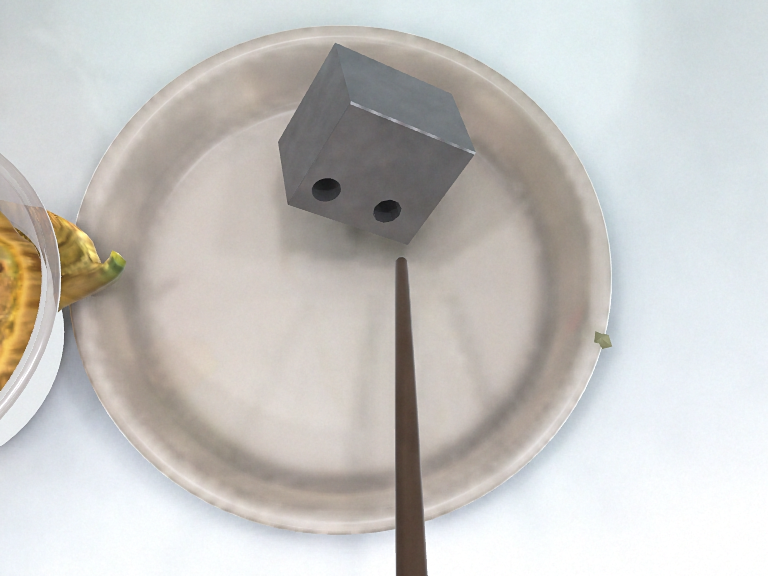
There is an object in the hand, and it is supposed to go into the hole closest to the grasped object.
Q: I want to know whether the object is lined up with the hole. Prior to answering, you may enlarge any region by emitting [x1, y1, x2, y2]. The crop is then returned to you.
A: [290, 150, 480, 340]
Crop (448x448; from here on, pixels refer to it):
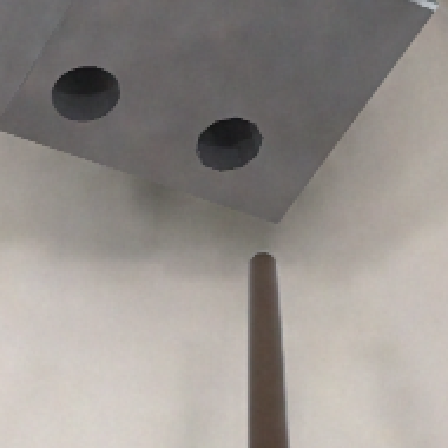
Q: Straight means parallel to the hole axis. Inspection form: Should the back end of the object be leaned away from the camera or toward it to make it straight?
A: The back end should be leaned 12° away from the camera.
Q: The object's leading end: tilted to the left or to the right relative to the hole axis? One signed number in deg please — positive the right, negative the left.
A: +7
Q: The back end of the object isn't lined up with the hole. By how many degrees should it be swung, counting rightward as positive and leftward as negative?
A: +7°
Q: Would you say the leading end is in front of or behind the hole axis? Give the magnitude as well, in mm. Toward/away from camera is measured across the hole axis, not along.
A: 1.8 mm behind
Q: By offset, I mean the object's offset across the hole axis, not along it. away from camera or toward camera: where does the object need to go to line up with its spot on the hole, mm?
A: toward camera, 1.8 mm
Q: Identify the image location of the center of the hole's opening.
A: [228, 144]
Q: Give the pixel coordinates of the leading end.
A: [262, 259]
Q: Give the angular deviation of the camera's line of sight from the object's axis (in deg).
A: 33
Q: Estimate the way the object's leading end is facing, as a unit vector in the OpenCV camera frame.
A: [0.00, -0.56, 0.83]
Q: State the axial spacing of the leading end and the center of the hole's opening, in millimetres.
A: 22.3
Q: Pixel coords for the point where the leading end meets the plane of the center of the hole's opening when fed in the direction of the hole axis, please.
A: [233, 153]
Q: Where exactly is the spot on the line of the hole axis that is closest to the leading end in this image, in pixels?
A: [257, 250]
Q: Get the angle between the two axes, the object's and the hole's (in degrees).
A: 14
